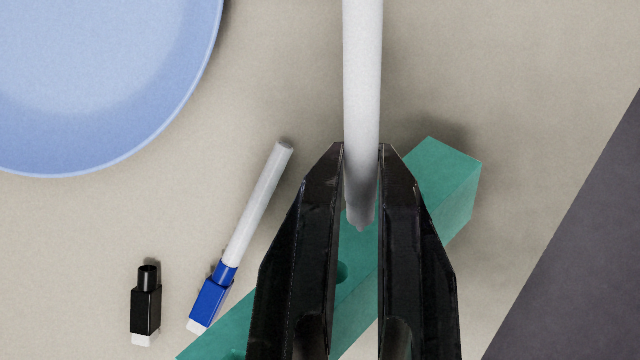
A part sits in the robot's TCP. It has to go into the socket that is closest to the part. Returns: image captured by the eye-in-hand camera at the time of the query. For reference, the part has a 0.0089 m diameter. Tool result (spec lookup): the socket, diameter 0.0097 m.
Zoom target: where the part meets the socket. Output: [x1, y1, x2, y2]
[260, 130, 440, 310]
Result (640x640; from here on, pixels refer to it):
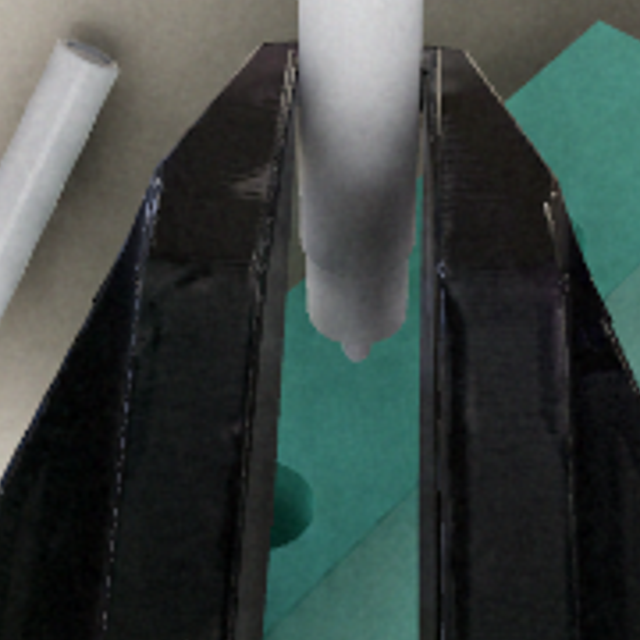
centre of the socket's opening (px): (260, 504)
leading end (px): (356, 356)
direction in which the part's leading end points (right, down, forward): [0.04, 0.74, 0.67]
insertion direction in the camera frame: [0.05, 0.70, 0.71]
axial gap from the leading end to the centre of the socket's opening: 21 mm
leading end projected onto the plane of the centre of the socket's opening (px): (356, 504)
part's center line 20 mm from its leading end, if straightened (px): (357, 187)

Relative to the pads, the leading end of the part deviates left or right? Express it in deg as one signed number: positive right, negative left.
1

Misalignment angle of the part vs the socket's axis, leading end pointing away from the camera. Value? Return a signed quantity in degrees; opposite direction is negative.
-3

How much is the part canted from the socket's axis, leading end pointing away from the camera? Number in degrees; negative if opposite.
-3
